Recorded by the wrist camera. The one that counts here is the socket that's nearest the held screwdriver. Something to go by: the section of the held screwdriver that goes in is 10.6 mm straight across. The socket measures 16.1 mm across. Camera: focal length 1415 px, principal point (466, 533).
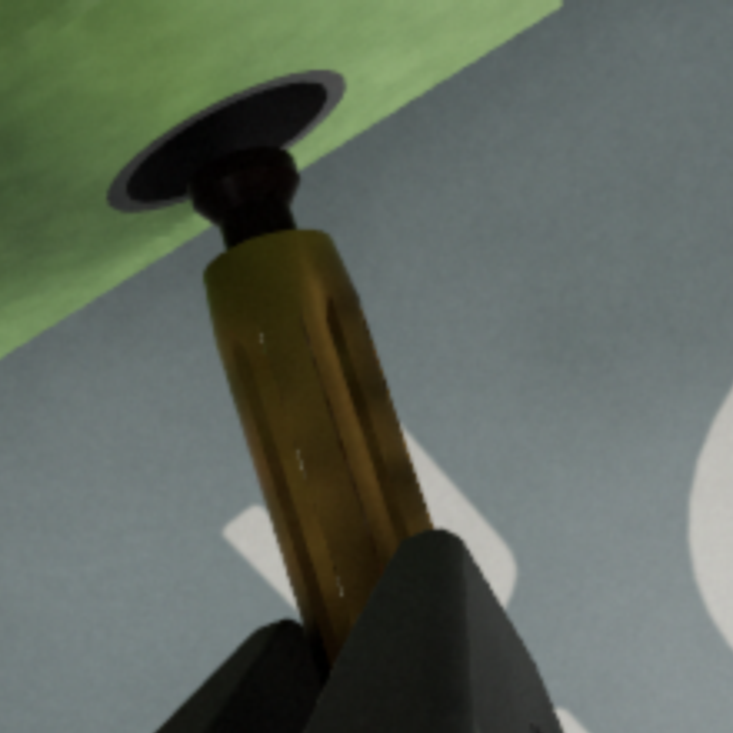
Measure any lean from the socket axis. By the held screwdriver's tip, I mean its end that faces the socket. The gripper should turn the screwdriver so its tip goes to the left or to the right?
So the tip goes to the left.

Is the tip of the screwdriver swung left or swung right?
It's swung right.

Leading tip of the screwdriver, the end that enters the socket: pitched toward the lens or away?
Away

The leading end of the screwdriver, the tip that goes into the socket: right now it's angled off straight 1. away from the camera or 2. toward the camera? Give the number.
1

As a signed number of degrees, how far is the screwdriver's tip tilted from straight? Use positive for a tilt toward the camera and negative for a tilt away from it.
-10°
